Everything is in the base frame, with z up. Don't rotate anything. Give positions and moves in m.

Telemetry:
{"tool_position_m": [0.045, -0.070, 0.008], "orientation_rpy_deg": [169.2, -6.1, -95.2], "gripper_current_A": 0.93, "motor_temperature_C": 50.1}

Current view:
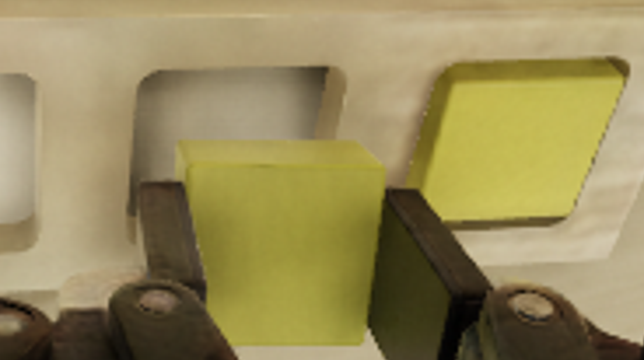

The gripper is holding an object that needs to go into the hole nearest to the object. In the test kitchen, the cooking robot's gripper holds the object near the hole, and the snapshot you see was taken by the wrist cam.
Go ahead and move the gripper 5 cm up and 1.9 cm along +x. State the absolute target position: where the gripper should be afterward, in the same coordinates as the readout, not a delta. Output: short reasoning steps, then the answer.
Now at [0.045, -0.070, 0.008]
Move by [0.019, 0.000, 0.050]
x: 0.045 + 0.019 = 0.064
y: -0.070 + 0.000 = -0.070
z: 0.008 + 0.050 = 0.058
=> [0.064, -0.070, 0.058]
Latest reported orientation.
[169.2, -6.1, -95.2]
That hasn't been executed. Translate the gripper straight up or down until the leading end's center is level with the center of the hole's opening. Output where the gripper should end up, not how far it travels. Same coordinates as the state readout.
[0.045, -0.070, -0.001]
